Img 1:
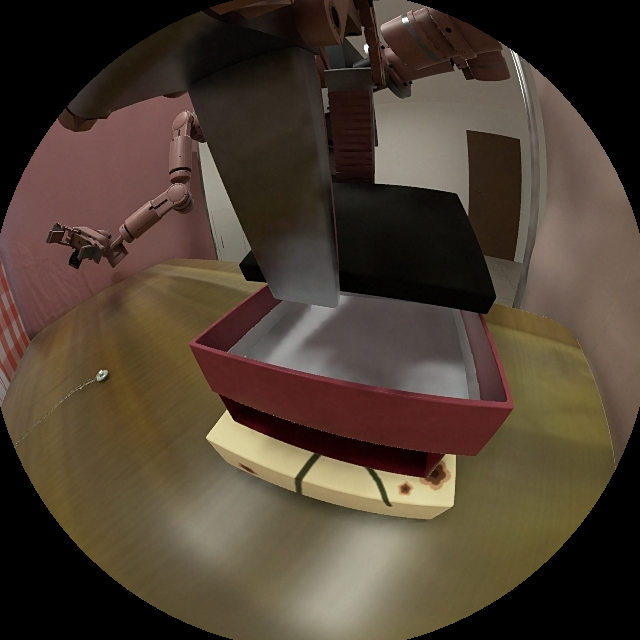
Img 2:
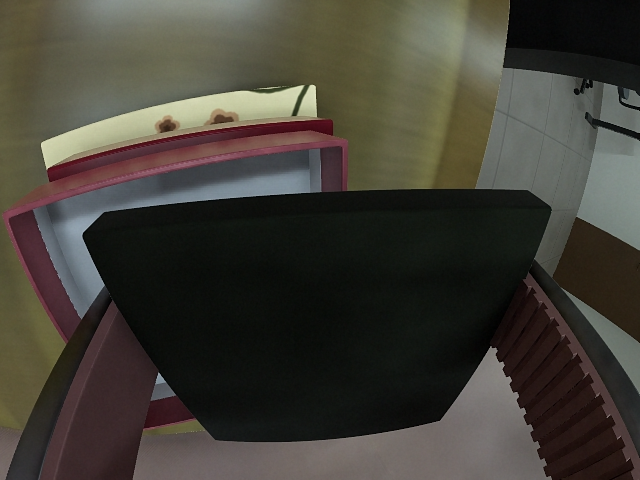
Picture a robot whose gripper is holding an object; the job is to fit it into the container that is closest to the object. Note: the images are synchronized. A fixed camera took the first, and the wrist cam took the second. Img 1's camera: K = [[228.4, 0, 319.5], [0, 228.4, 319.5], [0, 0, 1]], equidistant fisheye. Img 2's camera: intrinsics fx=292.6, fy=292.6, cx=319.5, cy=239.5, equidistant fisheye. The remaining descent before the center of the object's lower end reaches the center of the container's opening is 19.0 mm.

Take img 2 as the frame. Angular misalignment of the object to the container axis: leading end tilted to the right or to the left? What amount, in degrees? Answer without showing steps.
21.0° right
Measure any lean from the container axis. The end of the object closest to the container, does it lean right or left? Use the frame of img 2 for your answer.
It leans right.
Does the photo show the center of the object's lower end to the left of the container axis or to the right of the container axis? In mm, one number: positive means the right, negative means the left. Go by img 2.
+25.3
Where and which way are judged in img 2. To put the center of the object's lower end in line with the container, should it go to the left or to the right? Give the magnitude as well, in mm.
25.3 mm left
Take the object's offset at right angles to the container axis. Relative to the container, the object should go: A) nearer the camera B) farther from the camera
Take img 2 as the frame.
A
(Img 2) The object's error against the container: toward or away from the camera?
Away
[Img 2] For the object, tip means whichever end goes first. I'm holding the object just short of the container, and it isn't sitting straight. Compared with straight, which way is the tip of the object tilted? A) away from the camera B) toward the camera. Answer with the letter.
B
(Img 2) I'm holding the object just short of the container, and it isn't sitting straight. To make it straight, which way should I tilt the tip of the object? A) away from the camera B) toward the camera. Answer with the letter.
A
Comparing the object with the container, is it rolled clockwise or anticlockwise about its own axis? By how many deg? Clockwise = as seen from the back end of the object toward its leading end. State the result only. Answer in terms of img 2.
1.2° anticlockwise
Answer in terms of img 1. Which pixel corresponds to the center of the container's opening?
[360, 296]
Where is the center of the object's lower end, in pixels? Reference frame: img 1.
[375, 229]
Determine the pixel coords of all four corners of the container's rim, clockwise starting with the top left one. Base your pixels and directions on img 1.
[192, 342], [302, 260], [458, 271], [509, 403]
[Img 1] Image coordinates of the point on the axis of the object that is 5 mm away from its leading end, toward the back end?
[375, 219]
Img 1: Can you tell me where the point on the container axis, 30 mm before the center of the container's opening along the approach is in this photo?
[357, 207]
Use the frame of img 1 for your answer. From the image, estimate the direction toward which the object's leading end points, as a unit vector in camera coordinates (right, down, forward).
[0.15, 0.61, 0.78]
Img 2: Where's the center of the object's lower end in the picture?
[327, 354]
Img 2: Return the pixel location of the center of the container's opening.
[206, 328]
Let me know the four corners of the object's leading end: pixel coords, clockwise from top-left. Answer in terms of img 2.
[103, 210], [528, 188], [434, 402], [217, 420]
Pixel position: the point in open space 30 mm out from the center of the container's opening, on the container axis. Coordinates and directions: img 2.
[231, 427]
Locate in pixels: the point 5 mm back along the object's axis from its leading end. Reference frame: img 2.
[329, 371]
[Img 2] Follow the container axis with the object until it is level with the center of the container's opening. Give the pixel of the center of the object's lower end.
[297, 306]
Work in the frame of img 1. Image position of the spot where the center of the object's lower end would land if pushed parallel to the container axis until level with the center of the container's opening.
[375, 272]
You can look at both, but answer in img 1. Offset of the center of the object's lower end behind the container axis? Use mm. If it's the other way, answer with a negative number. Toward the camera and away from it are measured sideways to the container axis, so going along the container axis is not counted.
+24.9
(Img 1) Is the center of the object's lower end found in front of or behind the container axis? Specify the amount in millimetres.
24.9 mm behind
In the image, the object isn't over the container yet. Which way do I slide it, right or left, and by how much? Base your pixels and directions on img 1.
Left, 5.9 mm
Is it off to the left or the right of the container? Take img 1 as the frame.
right
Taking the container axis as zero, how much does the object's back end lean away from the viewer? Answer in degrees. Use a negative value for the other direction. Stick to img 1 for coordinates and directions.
-21.0
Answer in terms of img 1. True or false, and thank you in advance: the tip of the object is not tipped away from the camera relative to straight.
False
